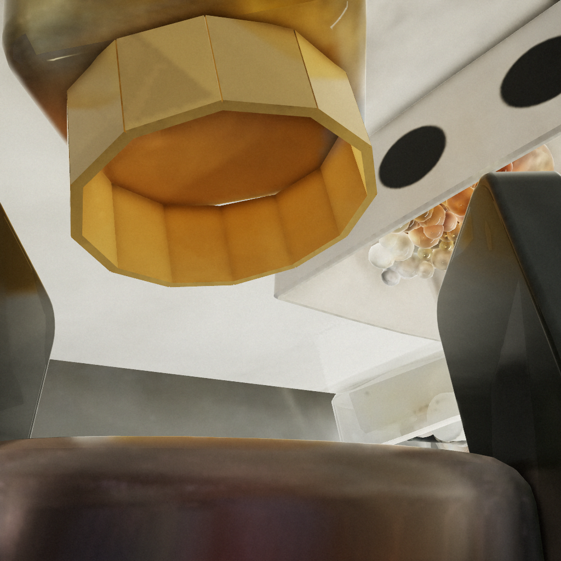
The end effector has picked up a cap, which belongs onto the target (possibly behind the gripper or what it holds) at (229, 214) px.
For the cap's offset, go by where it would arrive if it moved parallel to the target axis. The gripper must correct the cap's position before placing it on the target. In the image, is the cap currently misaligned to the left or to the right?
To the left
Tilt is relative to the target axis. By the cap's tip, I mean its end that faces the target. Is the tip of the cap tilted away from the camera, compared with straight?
No
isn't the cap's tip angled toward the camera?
yes
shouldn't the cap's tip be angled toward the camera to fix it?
no
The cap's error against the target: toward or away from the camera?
Toward
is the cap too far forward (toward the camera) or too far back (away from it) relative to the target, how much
too far forward, 9.1 mm
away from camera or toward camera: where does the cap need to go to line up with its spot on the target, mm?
away from camera, 9.1 mm
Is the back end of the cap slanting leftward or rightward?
It slants leftward.
